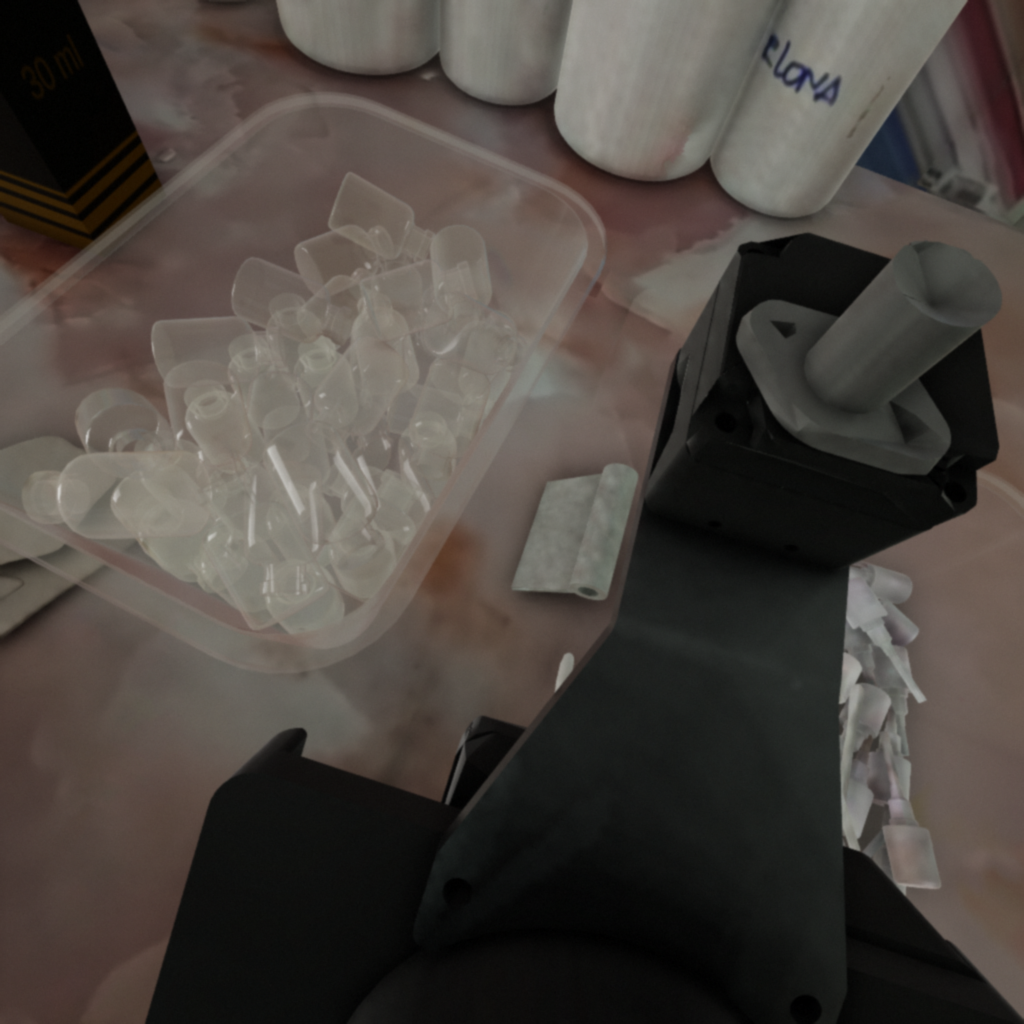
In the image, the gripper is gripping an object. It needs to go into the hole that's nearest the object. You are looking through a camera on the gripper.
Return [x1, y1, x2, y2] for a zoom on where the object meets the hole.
[530, 550, 680, 700]
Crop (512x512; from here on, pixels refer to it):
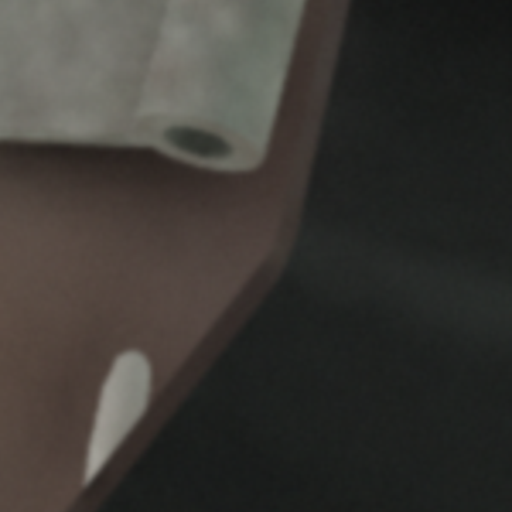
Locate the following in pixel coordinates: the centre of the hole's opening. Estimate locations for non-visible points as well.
(198, 142)
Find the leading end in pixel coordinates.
(136, 352)
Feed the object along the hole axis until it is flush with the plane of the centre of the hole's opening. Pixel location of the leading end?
(195, 141)
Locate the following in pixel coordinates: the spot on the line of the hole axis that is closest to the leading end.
(139, 353)
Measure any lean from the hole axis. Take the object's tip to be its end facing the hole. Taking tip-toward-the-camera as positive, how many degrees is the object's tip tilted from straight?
9 degrees
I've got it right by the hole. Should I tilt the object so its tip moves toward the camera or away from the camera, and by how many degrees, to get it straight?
Tip away from the camera, 9°
